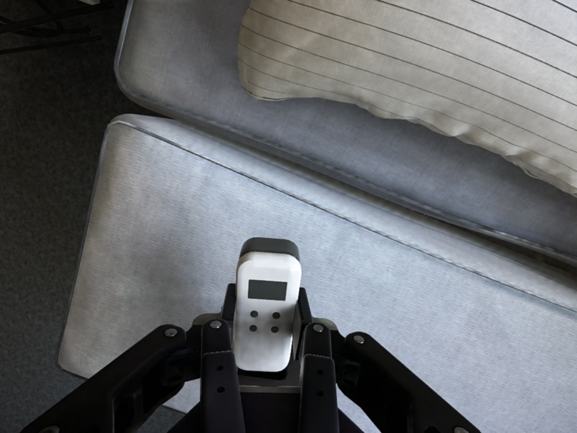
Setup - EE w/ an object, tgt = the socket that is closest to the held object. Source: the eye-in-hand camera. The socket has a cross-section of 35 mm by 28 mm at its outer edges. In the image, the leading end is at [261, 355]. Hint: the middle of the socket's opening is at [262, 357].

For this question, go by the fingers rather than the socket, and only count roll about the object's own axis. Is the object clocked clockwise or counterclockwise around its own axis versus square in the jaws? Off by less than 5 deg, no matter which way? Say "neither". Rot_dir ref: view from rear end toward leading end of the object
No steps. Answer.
neither
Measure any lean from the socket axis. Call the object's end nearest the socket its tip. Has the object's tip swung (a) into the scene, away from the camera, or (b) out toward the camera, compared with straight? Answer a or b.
b
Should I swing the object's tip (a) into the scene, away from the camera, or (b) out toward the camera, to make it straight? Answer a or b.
a
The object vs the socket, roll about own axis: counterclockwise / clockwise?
Counterclockwise
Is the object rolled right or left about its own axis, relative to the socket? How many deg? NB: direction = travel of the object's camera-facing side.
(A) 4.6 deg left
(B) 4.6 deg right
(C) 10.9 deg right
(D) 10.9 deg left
B
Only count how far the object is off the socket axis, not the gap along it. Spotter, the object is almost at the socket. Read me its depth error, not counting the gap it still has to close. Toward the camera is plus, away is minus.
+3 mm
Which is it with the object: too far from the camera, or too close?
Too close to the camera, 3 mm.
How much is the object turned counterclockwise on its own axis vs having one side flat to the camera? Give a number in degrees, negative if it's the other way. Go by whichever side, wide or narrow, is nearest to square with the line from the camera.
0.5
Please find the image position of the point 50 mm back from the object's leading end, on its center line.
[266, 292]
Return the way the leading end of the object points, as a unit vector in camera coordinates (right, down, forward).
[-0.10, 0.92, 0.39]
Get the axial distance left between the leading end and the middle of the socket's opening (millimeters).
6 mm
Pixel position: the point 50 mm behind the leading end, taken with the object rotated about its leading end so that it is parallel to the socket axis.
[267, 297]
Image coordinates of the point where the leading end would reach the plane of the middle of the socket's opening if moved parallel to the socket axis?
[261, 361]
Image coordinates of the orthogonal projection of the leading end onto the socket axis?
[262, 351]
